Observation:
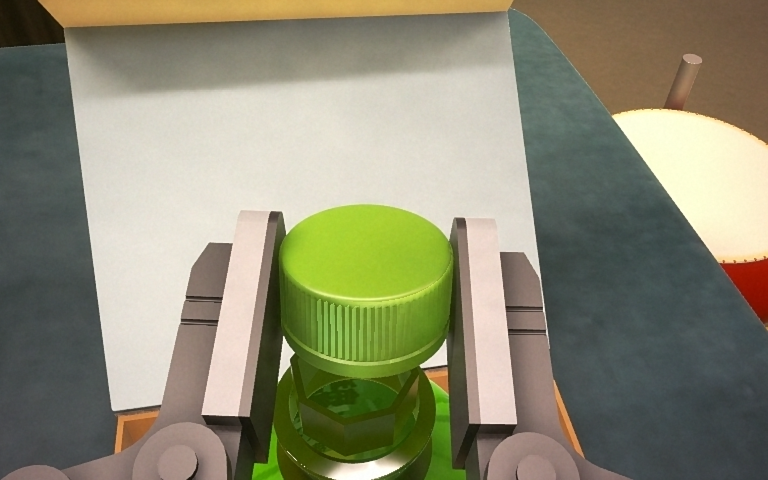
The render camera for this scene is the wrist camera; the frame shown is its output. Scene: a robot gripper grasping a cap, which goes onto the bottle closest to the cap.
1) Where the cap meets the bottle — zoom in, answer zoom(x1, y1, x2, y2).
zoom(220, 200, 500, 480)
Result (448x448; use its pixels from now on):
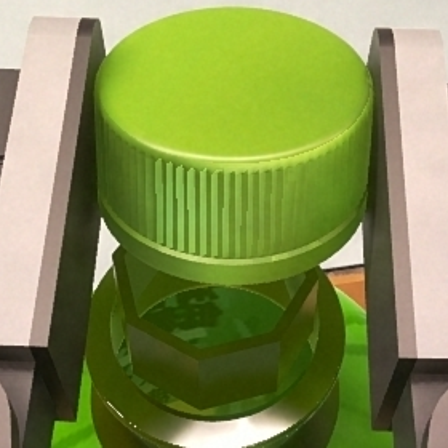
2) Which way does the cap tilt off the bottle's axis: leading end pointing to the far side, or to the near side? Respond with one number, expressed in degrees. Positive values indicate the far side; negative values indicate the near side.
-12.3
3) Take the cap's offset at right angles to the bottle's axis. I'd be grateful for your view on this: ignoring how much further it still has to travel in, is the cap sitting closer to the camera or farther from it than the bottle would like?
farther
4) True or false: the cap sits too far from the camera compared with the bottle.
True
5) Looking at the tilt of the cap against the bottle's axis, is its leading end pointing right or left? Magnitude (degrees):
Left, 0.2°
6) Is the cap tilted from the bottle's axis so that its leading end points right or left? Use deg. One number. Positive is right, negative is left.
-0.2
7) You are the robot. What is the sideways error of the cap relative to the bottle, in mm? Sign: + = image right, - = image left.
+2.1 mm
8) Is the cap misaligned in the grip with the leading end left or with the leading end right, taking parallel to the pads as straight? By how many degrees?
Right, 0.4°
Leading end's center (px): (233, 189)
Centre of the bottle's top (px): (214, 266)
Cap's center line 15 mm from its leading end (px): (234, 80)
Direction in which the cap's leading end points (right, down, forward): [-0.02, 0.83, 0.56]
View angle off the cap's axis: 49.4°
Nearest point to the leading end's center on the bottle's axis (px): (214, 205)
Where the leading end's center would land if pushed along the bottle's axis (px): (232, 250)
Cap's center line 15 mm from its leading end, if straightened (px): (234, 100)
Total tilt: 12.3°
